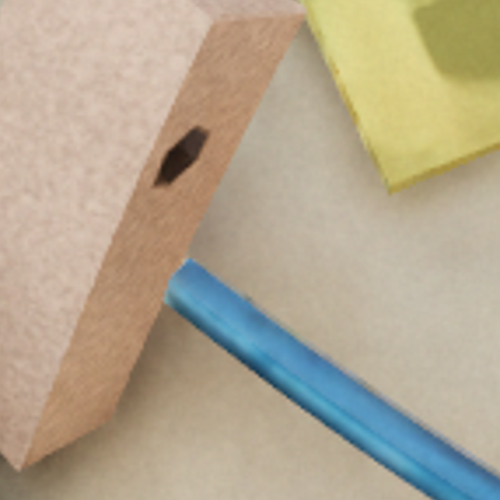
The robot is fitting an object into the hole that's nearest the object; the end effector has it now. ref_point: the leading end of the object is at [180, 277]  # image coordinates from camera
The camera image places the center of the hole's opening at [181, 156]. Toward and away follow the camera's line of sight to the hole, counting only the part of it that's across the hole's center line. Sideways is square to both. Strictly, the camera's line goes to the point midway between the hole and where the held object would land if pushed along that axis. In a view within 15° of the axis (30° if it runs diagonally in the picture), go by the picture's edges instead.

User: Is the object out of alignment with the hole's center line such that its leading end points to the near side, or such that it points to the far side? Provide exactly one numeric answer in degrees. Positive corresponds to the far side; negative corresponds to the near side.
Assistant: 4.6
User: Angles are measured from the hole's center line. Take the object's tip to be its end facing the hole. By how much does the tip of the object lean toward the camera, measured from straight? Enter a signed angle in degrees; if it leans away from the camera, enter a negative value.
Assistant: -4.6°
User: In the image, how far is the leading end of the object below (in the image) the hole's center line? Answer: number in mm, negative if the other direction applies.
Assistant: 12
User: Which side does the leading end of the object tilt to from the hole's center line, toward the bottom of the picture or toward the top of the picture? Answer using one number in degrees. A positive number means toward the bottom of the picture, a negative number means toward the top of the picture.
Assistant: 2.8
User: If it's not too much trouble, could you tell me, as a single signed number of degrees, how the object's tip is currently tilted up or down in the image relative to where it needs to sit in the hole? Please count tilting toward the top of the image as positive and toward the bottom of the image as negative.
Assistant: -2.8°
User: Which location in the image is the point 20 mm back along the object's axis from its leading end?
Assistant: [298, 367]
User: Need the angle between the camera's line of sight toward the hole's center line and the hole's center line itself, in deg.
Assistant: 65.7 deg
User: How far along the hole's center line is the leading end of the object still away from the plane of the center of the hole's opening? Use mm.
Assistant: 9 mm
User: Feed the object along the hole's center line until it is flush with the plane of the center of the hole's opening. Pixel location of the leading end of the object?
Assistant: [132, 234]
